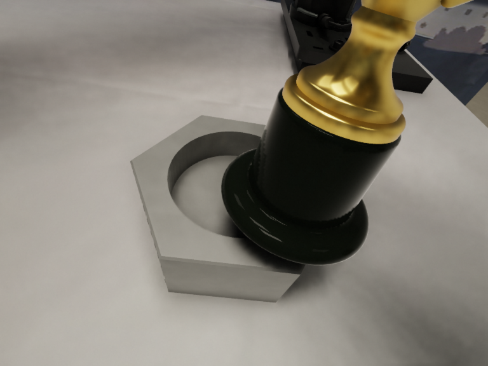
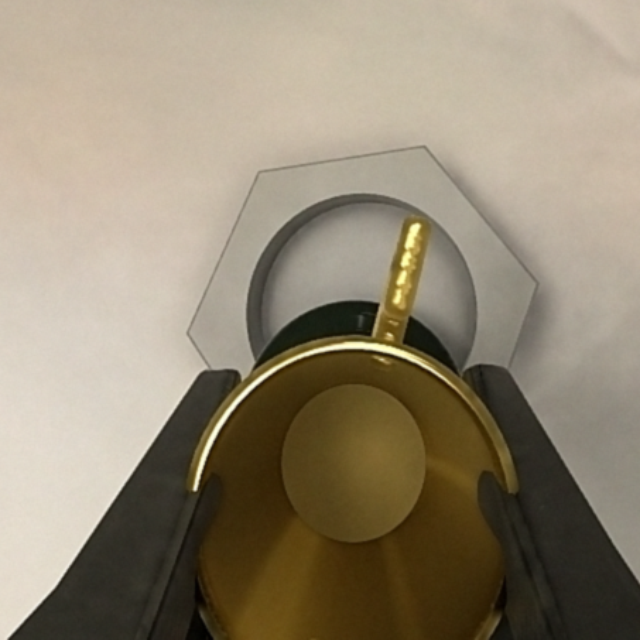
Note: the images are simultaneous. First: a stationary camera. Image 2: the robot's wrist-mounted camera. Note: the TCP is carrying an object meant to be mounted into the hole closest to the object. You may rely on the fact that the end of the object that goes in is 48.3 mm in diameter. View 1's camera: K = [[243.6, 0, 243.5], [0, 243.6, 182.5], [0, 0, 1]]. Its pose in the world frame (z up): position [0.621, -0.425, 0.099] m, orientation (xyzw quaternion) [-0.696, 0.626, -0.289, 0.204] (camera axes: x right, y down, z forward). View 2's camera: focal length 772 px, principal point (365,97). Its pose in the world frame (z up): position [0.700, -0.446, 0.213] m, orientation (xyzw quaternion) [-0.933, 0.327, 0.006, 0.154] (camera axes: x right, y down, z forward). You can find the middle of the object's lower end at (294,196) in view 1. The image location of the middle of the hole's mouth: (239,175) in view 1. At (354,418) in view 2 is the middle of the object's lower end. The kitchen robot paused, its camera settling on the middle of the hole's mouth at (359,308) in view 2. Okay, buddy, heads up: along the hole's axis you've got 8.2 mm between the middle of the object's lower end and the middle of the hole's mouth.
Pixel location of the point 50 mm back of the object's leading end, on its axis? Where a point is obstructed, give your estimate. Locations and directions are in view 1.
(386,18)

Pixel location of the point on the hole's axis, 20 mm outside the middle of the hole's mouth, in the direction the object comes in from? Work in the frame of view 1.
(248,133)

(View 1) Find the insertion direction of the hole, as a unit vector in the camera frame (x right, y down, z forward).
[-0.15, 0.64, 0.75]

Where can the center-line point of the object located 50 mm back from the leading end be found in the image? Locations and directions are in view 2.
(354,450)

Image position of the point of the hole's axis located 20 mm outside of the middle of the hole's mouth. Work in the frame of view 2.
(348,306)

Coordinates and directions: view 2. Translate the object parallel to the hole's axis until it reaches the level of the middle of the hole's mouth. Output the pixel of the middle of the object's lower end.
(359,414)

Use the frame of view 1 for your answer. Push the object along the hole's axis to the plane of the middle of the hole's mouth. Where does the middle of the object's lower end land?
(287,210)

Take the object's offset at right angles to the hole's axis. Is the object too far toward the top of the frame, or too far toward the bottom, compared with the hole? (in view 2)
Too far toward the bottom

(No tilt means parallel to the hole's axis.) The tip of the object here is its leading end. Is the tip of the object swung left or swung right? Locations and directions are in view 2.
It's swung left.

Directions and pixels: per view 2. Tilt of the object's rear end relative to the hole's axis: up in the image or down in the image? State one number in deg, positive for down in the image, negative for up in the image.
-1
